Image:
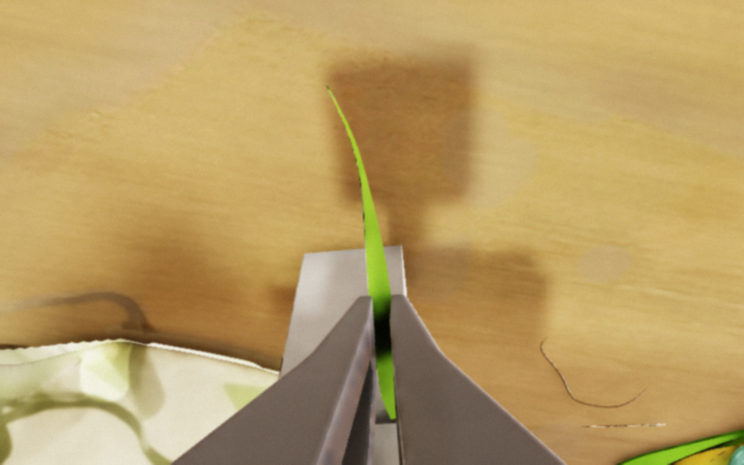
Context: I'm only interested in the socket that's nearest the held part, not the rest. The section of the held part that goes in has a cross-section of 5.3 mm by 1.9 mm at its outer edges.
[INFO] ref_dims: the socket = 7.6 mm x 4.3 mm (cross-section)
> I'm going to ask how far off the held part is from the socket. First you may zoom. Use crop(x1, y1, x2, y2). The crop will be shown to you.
crop(290, 315, 440, 465)
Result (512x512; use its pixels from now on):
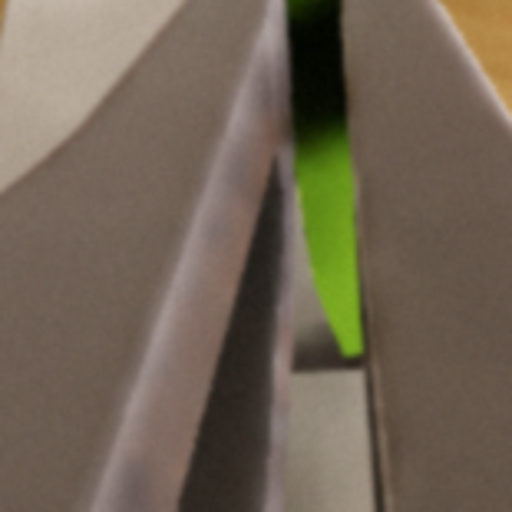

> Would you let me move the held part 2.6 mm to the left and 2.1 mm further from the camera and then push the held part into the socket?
Not yet. Swing the held part's rear end 11 degrees nearer to the camera, pivoting on its leading end. Roll it 11 degrees clockwise, as seen from its rear end. Then make that move, and slide it straight in.

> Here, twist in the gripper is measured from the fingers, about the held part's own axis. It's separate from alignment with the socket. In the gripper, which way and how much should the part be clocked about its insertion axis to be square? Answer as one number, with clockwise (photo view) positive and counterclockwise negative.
11°

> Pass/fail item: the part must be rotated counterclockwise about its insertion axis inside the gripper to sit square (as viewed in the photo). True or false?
False

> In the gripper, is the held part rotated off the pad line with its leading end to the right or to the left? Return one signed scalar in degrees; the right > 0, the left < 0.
4

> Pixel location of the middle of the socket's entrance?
(320, 346)

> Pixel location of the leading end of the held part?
(356, 344)

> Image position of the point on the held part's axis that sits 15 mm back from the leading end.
(333, 185)

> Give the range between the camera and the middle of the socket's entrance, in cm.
13.8 cm

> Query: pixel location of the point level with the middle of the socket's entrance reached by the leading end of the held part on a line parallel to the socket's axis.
(359, 364)
